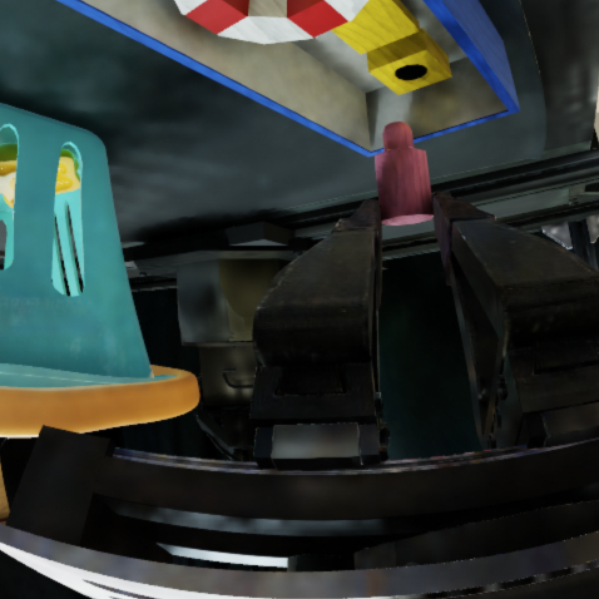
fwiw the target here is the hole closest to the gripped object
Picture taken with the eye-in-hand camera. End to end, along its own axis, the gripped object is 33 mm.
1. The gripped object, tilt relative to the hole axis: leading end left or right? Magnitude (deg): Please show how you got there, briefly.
Leading end at (396, 125)
30 mm back along its center line: (406, 211)
If it were straight, that would be at (406, 210)
The difference has a component of 0.8 px left
At about 3.09 px/mm, that's 0.8 / 3.09 = 0.3 mm
Its rear end leans asin(0.3 / 30) = 1° that way, so its leading end points right
Answer: right, 1°
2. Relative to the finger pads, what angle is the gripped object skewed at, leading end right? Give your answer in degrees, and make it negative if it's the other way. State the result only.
-3
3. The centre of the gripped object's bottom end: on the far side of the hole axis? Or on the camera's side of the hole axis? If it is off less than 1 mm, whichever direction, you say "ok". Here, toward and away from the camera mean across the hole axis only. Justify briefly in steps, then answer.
Leading end at (396, 125), hole at (411, 74)
Gap along the axis ≈ 16.1 mm
Pushed straight in, it lands at (391, 85)
Its miss has a component of 7.7 px away from the camera
Scale that way ≈ 1.4 px/mm
Offset = 7.7 / 1.4 = 5.5 mm
Answer: far side
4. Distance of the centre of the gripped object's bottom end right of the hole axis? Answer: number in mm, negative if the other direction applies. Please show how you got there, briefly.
Leading end at (396, 125), hole at (411, 74)
Gap along the axis ≈ 16.1 mm
Pushed straight in, it lands at (391, 85)
Its miss has a component of 21.4 px left
Scale that way ≈ 2.84 px/mm
Offset = 21.4 / 2.84 = 7.5 mm
Answer: -7.5
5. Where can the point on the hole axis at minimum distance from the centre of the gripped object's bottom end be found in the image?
(417, 115)
